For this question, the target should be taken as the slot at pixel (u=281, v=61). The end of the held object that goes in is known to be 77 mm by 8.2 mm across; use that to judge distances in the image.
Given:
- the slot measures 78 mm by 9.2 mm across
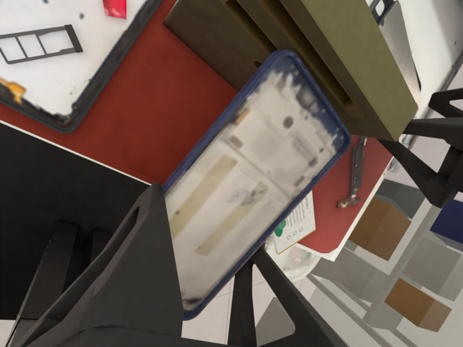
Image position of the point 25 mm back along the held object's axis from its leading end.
(292, 133)
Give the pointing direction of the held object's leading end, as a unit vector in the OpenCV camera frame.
[0.65, -0.76, -0.10]
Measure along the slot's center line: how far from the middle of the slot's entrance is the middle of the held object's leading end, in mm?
4 mm
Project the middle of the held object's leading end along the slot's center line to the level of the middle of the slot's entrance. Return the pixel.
(327, 92)
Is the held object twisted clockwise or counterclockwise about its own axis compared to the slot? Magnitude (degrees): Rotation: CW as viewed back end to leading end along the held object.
0°
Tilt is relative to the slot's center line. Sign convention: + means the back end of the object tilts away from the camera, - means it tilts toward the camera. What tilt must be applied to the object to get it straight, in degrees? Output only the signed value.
-5
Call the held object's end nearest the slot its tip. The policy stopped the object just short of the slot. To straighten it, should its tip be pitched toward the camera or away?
Its tip should be pitched away from the camera.
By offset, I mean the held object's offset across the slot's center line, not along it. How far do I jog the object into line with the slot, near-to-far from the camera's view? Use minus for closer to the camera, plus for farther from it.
-3 mm
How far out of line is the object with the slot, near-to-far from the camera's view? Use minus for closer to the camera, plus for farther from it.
+3 mm
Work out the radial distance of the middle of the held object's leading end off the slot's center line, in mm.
30
